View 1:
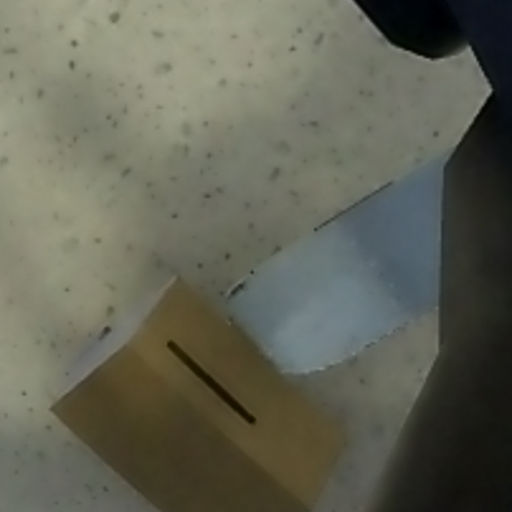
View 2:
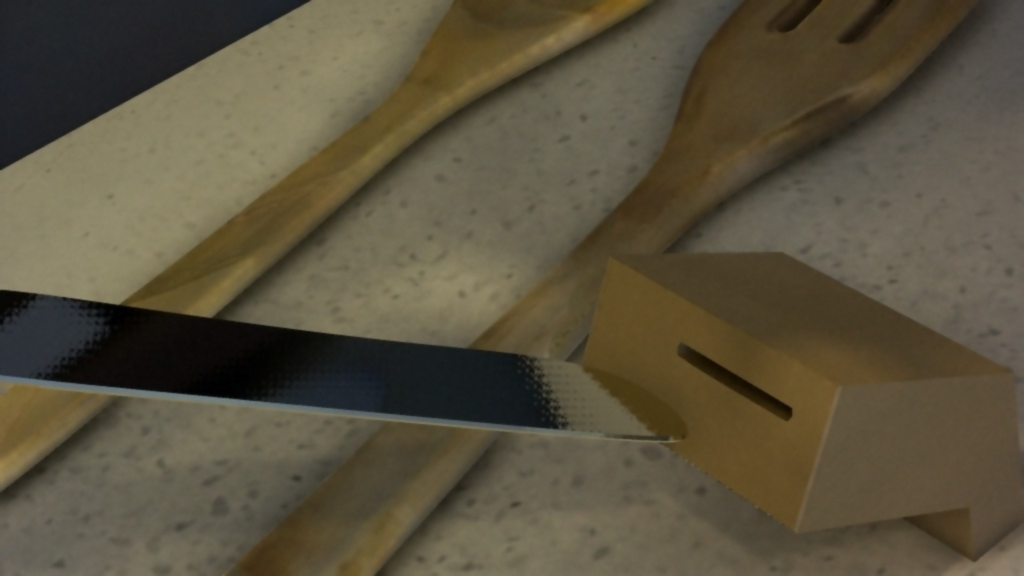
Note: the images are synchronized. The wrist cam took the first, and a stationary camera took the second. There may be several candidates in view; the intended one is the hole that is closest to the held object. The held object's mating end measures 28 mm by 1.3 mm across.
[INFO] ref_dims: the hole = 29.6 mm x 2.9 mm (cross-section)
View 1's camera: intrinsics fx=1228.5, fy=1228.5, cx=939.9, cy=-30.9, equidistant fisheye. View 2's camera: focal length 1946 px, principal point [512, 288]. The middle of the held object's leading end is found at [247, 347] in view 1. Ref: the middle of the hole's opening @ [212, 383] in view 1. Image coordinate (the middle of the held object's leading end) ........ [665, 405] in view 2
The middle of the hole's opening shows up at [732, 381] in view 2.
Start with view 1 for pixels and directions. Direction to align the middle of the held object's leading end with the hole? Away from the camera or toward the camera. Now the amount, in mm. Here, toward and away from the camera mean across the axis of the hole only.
toward, 2.3 mm
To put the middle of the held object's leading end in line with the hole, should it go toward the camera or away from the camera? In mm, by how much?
toward, 2.3 mm
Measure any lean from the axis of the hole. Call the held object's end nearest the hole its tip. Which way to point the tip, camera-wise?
Toward the camera.
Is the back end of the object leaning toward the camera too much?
Yes
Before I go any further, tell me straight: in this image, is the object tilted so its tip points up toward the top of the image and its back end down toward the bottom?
Yes
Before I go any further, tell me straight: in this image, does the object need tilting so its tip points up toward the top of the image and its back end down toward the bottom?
No
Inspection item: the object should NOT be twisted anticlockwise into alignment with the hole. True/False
False
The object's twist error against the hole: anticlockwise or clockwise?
The twist error is clockwise.
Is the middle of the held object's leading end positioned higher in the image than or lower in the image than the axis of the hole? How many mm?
higher, 2.2 mm
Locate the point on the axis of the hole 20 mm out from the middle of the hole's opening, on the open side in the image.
[253, 354]
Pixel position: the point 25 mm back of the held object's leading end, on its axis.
[297, 314]
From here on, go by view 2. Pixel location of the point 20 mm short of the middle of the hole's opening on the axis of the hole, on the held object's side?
[651, 387]
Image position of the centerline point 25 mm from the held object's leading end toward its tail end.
[562, 397]
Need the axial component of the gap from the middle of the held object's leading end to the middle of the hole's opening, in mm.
16.9 mm
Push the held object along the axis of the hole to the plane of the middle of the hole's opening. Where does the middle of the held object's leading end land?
[734, 399]
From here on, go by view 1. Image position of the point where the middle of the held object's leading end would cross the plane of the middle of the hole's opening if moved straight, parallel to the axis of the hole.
[212, 372]
